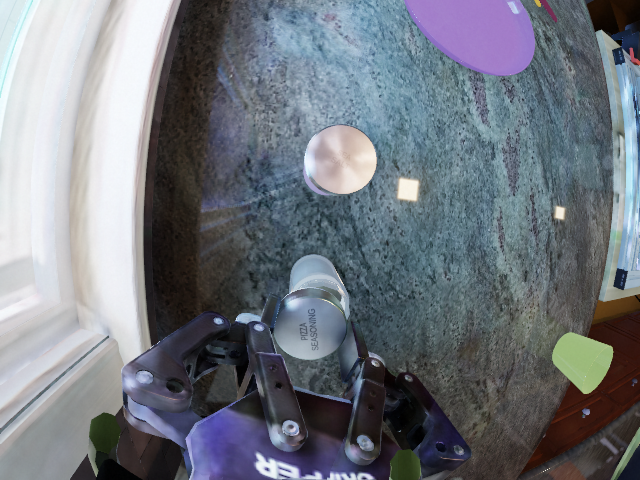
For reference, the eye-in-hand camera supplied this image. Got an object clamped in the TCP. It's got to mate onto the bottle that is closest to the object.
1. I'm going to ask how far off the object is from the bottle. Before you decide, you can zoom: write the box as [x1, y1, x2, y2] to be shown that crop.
[230, 250, 380, 400]
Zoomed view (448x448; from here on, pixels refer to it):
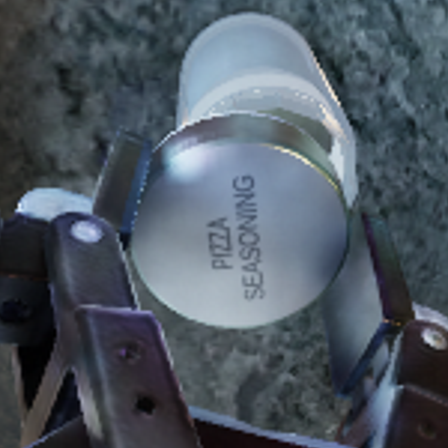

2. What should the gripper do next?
Swing the object's tail end 4° nearer to the camera, pivoting on its leading end. Move the object 7.9 mm to the right and 1.5 mm nearer to the camera. Then push it straight on.

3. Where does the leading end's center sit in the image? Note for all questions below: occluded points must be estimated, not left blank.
(237, 208)

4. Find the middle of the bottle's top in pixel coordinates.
(271, 185)

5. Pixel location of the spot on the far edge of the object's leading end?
(252, 293)

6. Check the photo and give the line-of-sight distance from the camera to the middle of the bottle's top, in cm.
19.1 cm

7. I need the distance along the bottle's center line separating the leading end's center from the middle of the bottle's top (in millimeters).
5.9 mm

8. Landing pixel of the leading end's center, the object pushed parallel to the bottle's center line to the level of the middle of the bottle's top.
(236, 197)
